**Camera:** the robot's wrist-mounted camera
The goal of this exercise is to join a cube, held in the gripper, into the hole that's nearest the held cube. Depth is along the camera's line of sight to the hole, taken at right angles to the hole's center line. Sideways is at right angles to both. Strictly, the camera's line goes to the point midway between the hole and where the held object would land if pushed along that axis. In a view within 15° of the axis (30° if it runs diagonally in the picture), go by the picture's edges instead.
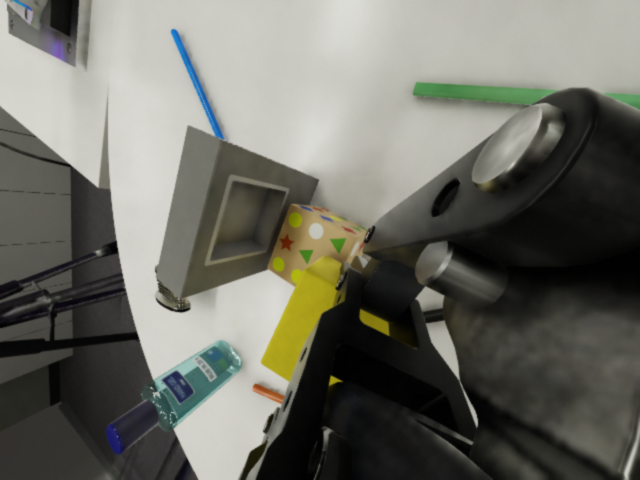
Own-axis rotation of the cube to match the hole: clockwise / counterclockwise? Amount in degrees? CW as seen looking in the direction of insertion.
7.7 degrees counterclockwise
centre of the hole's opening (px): (252, 222)
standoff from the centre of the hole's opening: 56 mm
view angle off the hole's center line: 52.8 degrees

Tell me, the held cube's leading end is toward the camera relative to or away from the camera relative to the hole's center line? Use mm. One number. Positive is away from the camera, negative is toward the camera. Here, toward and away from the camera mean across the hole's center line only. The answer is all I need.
-2

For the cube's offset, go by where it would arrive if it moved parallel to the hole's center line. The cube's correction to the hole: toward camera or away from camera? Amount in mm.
Away from camera, 2 mm.
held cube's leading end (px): (297, 299)

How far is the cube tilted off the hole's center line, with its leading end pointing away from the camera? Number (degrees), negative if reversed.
-9.8

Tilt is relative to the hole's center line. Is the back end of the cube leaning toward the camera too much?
No
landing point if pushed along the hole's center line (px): (228, 251)
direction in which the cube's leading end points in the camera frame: [-0.88, -0.44, 0.16]
